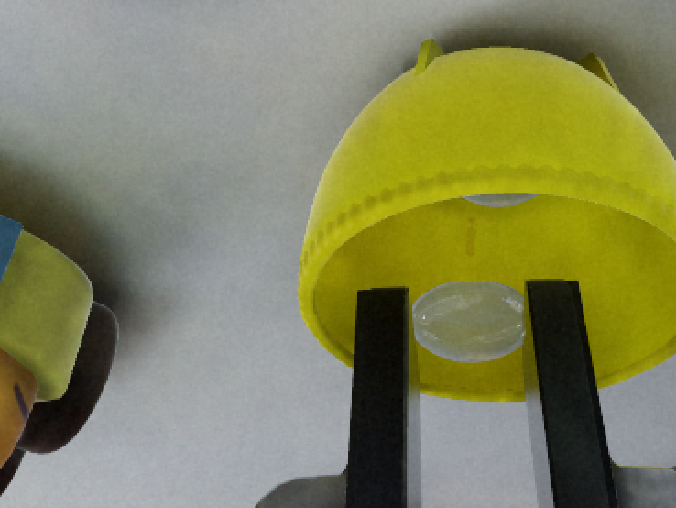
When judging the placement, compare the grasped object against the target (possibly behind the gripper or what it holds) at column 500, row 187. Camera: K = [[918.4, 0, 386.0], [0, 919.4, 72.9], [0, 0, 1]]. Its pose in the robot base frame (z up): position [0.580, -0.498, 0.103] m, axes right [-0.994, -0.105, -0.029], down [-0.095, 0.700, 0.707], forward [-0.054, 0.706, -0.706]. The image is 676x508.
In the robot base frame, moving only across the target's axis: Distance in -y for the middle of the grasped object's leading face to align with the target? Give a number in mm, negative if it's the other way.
5.1

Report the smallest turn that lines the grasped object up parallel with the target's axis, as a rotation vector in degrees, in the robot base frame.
[6, 1, 0]

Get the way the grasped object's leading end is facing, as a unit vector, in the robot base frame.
[0.02, -0.10, -0.99]

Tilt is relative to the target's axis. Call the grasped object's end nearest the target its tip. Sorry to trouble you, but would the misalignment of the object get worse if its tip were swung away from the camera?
No

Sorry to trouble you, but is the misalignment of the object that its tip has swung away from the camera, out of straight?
No

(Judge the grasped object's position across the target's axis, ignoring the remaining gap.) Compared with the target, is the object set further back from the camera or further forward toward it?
Further back
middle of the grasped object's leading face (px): (471, 304)
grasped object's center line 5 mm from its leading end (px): (472, 335)
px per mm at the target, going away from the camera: 3.8
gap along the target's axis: 18.9 mm
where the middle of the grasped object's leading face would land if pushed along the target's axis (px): (467, 203)
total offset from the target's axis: 6.9 mm
